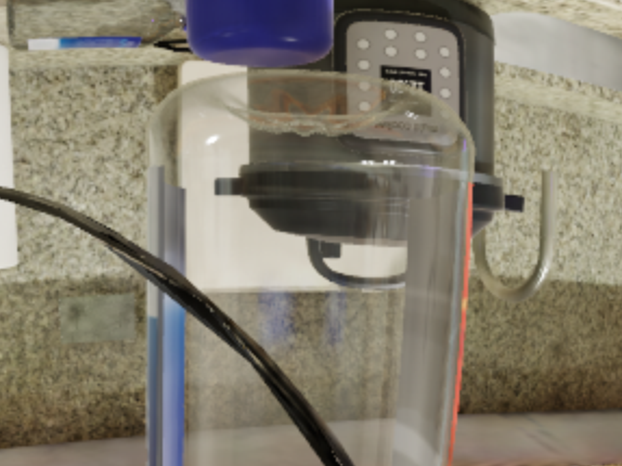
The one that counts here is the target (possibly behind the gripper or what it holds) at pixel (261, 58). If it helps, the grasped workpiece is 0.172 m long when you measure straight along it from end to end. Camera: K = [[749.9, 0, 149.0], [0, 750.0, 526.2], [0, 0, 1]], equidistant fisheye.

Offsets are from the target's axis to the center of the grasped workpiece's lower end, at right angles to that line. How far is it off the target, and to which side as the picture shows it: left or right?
9 mm to the right
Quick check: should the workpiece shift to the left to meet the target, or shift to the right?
It should shift to the left.
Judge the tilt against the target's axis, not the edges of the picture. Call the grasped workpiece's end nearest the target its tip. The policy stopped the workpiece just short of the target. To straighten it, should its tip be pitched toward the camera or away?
Its tip should be pitched toward the camera.
